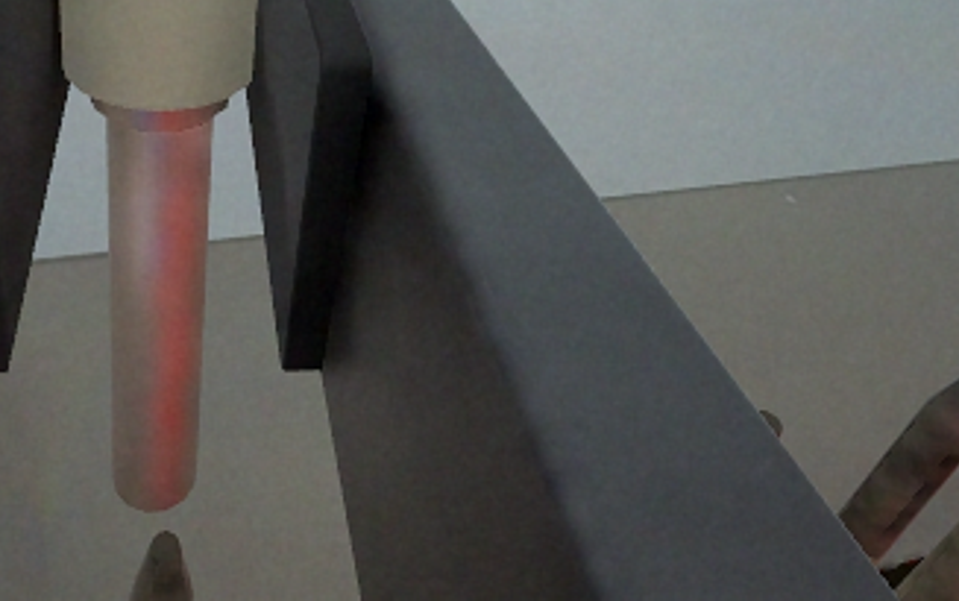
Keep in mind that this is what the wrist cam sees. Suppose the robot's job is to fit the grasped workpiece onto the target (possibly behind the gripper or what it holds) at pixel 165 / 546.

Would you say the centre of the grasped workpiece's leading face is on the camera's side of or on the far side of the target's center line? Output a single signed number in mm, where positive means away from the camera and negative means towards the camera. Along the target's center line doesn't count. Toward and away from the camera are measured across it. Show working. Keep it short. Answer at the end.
Bottom at [154, 471], target at [165, 546]
Gap along the axis ≈ 1.7 mm
Pushed straight on, it lands at [154, 478]
Its miss has a component of 67.4 px away from the camera
Scale that way ≈ 7.4 px/mm
Offset = 67.4 / 7.4 = 9.1 mm
Final answer: 9.1
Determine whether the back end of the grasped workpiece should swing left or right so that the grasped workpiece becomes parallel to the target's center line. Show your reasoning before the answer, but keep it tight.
Bottom at [154, 471]
50 mm back along its center line: [159, 181]
If it were straight, that would be at [171, 205]
The difference has a component of 14.5 px left
At about 8.63 px/mm, that's 14.5 / 8.63 = 1.7 mm
Its back end leans asin(1.7 / 50) = 2° that way, so its bottom points right
Final answer: Right
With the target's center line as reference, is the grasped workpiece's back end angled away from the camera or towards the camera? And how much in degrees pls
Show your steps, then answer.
If it were straight, the grasped workpiece would be seen about 32° from end-on
It's seen about 37° from end-on
Its back end leans 37 - 32 = 5° away from the camera, so its bottom points towards the camera
Final answer: Away, 5°
